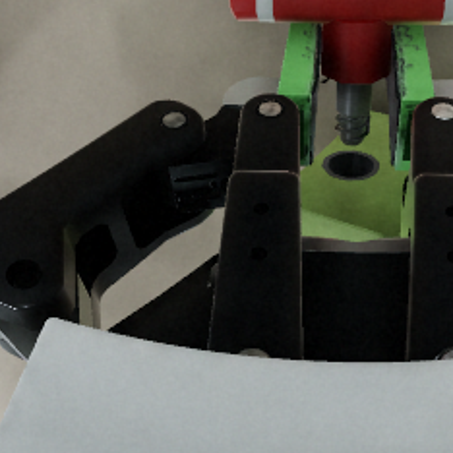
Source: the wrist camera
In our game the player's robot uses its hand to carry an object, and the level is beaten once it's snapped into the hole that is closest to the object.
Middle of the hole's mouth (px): (351, 164)
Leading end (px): (351, 142)
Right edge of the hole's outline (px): (374, 165)
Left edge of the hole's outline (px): (327, 163)
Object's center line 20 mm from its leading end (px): (354, 80)
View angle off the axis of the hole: 56 deg
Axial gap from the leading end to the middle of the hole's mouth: 9.2 mm
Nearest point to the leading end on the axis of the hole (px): (352, 139)
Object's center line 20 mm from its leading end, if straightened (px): (355, 79)
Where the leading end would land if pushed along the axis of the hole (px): (350, 168)
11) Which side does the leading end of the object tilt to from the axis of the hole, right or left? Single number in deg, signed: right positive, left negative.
1
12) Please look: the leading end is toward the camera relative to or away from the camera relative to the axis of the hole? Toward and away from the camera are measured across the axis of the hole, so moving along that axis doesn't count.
Toward
